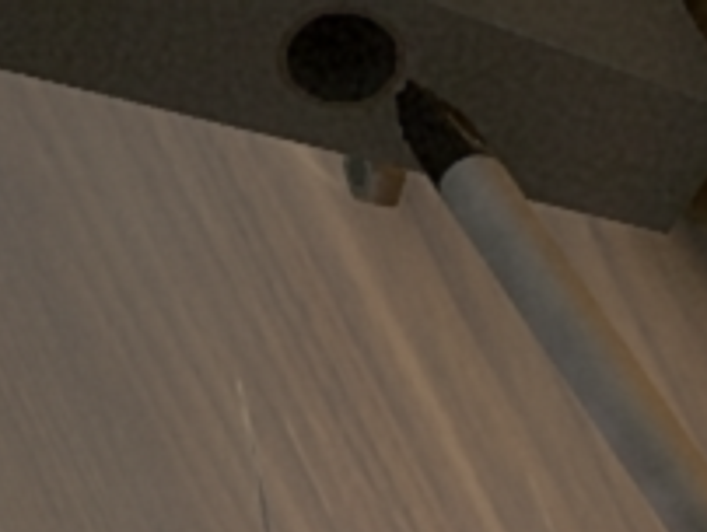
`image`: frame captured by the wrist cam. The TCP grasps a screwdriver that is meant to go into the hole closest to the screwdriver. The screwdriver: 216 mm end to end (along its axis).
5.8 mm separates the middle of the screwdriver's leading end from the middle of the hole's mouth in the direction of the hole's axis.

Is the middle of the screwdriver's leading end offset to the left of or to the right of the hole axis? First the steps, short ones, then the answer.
Leading end at [411, 92], hole at [343, 59]
Gap along the axis ≈ 5.8 mm
Pushed straight in, it lands at [382, 42]
Its miss has a component of 43.5 px right
Scale that way ≈ 11.57 px/mm
Offset = 43.5 / 11.57 = 3.8 mm
Answer: right
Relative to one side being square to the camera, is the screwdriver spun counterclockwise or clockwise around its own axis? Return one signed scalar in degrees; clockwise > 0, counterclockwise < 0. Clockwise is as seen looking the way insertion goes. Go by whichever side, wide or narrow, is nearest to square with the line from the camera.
-24
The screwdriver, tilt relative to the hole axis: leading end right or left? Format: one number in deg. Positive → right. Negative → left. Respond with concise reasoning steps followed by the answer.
Leading end at [411, 92]
30 mm back along its center line: [585, 349]
If it were straight, that would be at [564, 362]
The difference has a component of 25.2 px right
At about 11.92 px/mm, that's 25.2 / 11.92 = 2.1 mm
Its back end leans asin(2.1 / 30) = 4° that way, so its leading end points left
Answer: -4
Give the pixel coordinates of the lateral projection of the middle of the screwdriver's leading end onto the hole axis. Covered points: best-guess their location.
[370, 109]
